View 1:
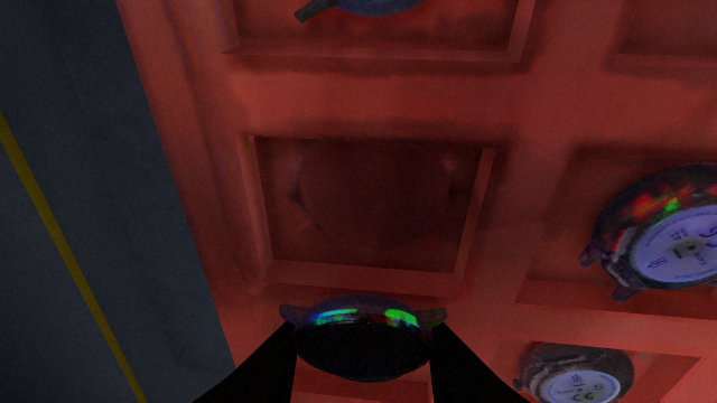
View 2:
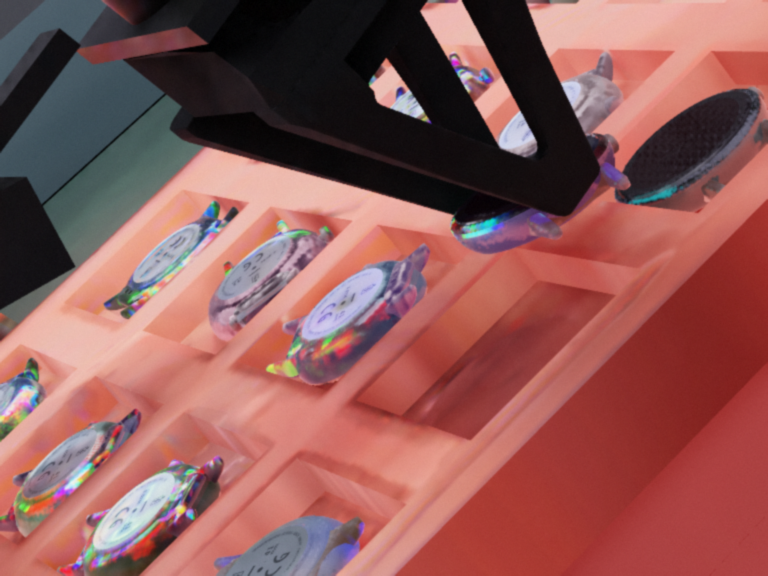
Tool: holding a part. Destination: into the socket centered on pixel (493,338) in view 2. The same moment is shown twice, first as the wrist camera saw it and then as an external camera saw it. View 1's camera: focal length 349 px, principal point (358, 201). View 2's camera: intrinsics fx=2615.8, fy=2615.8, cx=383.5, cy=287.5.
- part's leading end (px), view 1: (363, 320)
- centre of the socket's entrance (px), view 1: (359, 226)
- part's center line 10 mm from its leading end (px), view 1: (362, 351)
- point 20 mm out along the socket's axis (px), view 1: (350, 274)
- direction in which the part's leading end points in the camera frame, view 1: [0.05, -0.69, 0.73]
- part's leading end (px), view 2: (548, 216)
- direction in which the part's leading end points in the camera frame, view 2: [0.51, 0.83, 0.23]
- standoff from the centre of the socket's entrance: 11 mm
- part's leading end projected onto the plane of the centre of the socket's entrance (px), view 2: (574, 249)
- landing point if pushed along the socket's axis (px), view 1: (366, 294)
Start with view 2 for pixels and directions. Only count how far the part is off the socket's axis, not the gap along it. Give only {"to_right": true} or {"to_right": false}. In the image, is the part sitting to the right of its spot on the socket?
{"to_right": true}
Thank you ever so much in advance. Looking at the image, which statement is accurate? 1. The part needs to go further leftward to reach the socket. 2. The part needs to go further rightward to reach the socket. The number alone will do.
1
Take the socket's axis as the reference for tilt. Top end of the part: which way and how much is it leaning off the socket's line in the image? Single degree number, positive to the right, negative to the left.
8°
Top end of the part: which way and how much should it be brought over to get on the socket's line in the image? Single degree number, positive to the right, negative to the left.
-8°
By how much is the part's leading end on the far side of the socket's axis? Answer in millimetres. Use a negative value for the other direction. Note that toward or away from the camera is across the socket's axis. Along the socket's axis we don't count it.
+11
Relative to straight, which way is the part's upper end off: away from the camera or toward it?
Its upper end is off away from the camera.
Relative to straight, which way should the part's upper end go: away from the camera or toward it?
Its upper end should go toward the camera.
